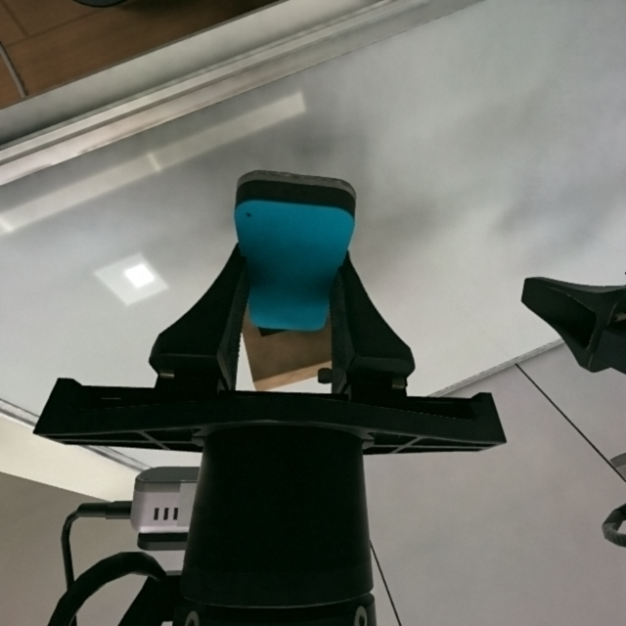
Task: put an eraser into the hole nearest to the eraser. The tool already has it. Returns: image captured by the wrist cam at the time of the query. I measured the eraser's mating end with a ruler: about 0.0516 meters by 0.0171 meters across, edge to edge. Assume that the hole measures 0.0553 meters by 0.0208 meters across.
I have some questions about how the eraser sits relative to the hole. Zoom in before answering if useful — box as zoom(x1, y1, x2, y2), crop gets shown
zoom(150, 120, 440, 410)
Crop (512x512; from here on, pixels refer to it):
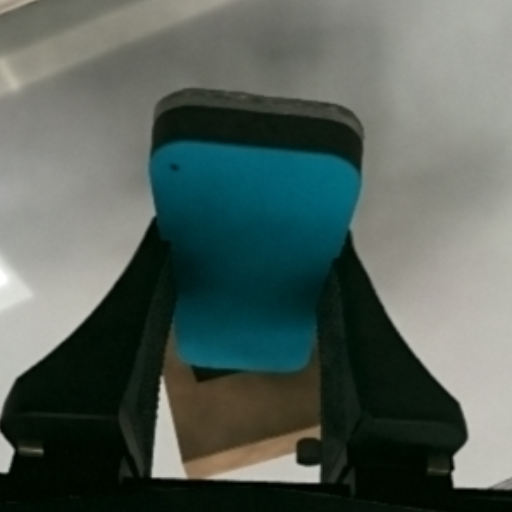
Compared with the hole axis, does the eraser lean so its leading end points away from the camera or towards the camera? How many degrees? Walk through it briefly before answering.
If it were straight, the eraser would be seen about 26° from end-on
It's seen about 28° from end-on
Its tail end leans 28 - 26 = 2° away from the camera, so its leading end points towards the camera
Final answer: towards, 2 deg
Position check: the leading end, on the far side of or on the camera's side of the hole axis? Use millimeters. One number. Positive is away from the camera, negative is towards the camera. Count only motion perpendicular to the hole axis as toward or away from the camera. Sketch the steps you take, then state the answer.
Leading end at (243, 351), hole at (250, 347)
Gap along the axis ≈ 20.9 mm
Pushed straight in, it lands at (243, 372)
Its miss has a component of 25.1 px towards the camera
Scale that way ≈ 2.09 px/mm
Offset = 25.1 / 2.09 = 12.0 mm
Final answer: -12.0
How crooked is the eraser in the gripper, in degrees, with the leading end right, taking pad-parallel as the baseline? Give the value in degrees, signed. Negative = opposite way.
0
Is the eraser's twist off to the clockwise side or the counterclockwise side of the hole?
clockwise
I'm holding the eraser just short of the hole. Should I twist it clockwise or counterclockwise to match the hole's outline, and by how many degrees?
Counterclockwise, 18 degrees.
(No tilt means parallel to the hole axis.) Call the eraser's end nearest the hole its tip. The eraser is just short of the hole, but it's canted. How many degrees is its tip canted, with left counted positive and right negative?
+2°
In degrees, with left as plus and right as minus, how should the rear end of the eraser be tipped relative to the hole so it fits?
+2°
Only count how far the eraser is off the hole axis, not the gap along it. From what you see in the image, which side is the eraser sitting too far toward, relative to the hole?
The left
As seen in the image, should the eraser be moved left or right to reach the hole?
Right
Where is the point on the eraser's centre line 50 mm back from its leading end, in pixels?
(249, 277)
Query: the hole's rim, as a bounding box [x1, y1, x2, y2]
[182, 314, 312, 380]
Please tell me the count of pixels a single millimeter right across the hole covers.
2.3
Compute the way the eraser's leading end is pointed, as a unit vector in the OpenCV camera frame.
[-0.10, 0.48, 0.87]
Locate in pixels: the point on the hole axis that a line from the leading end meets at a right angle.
(250, 324)
